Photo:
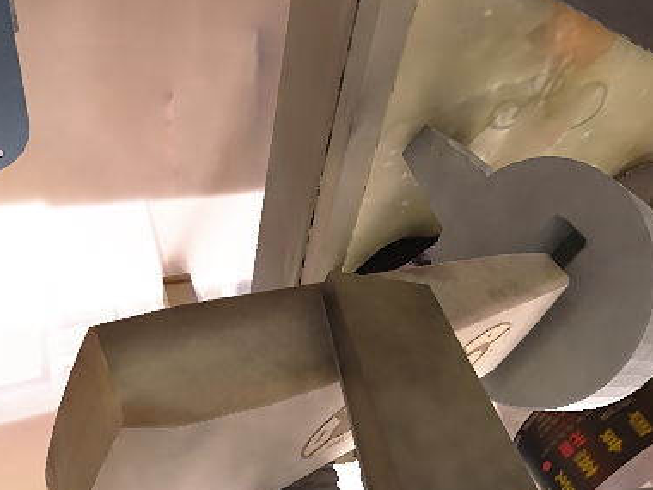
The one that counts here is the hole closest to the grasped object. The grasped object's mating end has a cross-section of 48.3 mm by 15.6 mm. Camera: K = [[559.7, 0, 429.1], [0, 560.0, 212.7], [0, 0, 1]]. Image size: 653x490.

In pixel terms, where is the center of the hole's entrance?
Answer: (525, 276)
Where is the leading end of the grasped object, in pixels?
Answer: (519, 313)
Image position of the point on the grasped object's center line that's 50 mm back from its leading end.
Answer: (419, 348)
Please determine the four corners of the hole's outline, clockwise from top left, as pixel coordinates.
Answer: (558, 210), (589, 241), (493, 341), (469, 307)
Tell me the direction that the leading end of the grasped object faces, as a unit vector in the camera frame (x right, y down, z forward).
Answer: [0.66, -0.05, 0.75]
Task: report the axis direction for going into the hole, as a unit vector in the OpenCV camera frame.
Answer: [0.63, 0.24, 0.74]
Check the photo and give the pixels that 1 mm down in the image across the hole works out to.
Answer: 2.8
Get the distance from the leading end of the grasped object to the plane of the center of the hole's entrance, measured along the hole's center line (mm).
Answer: 6.5 mm
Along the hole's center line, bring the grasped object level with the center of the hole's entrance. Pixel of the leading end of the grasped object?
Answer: (529, 315)
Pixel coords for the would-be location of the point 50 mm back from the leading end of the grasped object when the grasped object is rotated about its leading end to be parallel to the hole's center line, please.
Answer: (424, 292)
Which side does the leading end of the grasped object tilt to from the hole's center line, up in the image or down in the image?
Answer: Up
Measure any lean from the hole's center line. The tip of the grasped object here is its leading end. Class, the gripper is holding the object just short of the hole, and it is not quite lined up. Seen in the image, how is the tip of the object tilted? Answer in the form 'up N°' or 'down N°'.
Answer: up 17°
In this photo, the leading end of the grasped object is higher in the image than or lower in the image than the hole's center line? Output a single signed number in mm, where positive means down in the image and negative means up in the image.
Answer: 12.6
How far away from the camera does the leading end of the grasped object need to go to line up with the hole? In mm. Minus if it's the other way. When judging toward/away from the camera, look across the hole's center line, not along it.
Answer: 5.0
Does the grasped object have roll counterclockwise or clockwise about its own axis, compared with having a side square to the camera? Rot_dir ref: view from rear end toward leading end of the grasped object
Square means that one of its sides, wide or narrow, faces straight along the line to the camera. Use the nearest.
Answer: Counterclockwise
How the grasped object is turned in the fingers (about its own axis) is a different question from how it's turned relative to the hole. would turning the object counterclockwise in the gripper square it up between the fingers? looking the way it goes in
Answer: yes
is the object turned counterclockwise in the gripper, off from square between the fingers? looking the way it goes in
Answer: no
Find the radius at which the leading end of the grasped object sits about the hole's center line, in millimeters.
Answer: 13.6 mm
